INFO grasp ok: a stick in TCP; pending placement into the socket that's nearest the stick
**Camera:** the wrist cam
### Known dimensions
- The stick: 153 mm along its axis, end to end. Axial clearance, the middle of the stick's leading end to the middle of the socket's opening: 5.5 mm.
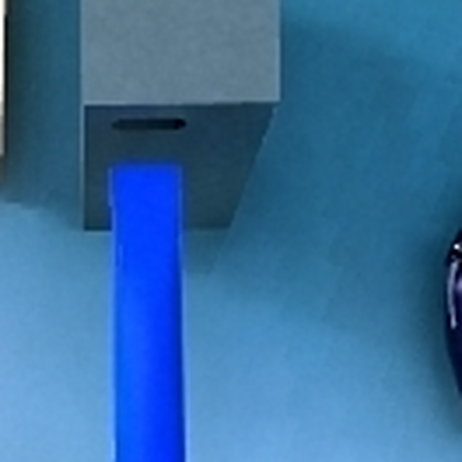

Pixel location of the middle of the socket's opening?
(148, 124)
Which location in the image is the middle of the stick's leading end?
(145, 166)
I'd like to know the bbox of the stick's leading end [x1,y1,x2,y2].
[111, 162, 180, 169]
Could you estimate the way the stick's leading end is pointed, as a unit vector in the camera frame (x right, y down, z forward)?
[0.00, -0.96, 0.27]
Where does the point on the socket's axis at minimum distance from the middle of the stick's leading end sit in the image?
(149, 169)
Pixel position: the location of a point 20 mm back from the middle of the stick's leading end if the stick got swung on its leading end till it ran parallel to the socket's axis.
(147, 330)
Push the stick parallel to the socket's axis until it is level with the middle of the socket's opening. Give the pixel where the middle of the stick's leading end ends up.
(145, 121)
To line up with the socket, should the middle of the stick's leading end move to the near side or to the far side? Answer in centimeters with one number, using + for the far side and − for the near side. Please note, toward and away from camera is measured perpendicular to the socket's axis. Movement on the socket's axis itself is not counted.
0.19
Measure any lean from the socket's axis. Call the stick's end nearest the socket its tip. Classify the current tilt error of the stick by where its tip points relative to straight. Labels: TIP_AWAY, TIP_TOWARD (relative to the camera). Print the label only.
TIP_AWAY
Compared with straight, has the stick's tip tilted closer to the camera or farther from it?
Farther from the camera.
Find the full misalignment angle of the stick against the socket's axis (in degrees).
13.3°
